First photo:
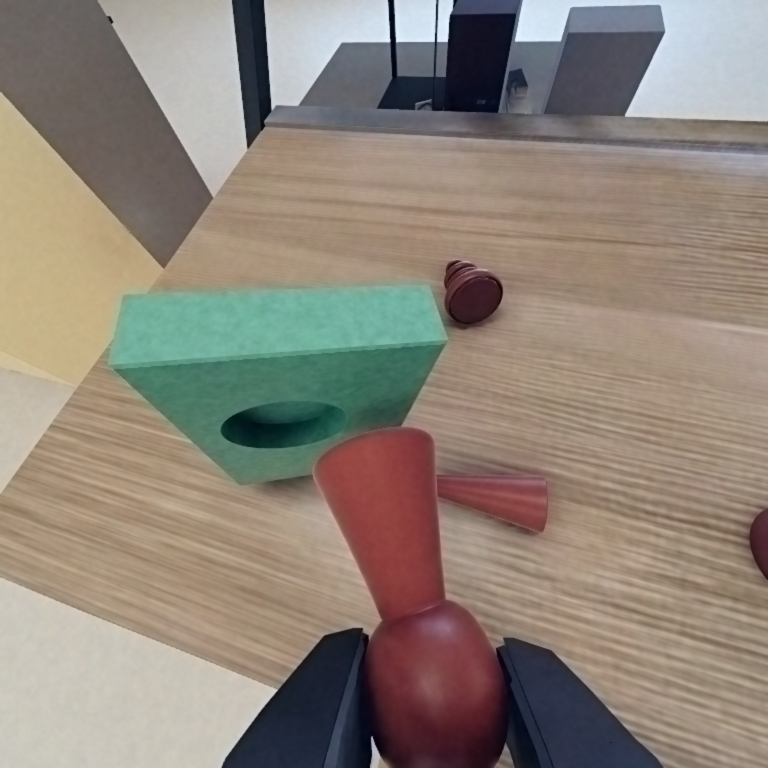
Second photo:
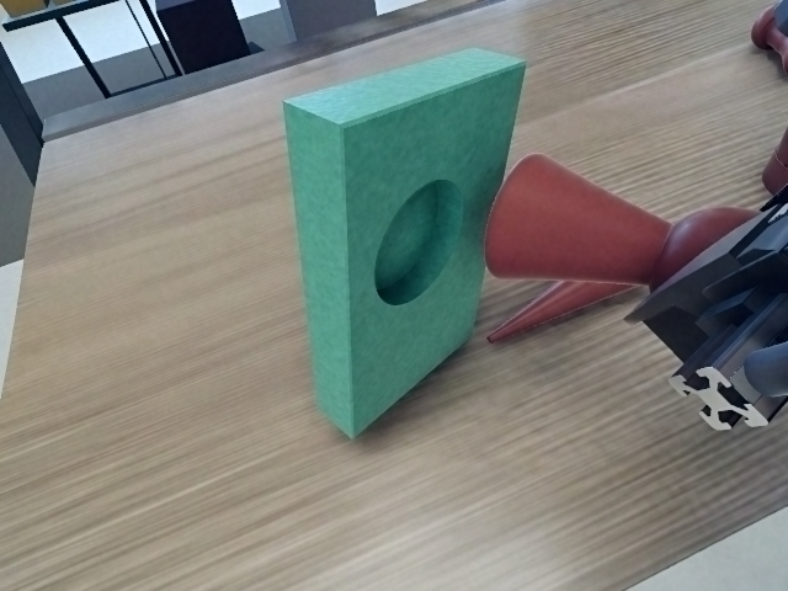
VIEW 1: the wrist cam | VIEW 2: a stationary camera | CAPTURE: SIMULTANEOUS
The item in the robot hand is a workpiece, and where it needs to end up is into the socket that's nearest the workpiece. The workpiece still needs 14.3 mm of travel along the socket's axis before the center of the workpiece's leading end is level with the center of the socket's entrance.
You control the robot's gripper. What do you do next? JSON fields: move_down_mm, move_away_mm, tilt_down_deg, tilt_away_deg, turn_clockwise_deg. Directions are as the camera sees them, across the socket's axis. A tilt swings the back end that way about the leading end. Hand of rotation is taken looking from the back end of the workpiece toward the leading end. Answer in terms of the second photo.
{"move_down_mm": 19.5, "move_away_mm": -17.7, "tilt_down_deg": 7, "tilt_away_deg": 1, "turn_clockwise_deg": 0}
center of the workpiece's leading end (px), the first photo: [373, 453]
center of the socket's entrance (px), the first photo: [288, 428]
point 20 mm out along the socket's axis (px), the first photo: [292, 489]
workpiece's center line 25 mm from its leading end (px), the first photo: [396, 537]
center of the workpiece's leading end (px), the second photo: [514, 216]
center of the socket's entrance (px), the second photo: [422, 245]
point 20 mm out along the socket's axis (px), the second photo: [477, 275]
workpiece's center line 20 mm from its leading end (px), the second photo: [578, 235]
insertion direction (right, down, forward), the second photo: [-0.73, -0.46, 0.50]
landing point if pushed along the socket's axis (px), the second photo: [475, 199]
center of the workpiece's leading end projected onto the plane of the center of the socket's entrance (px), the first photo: [366, 412]
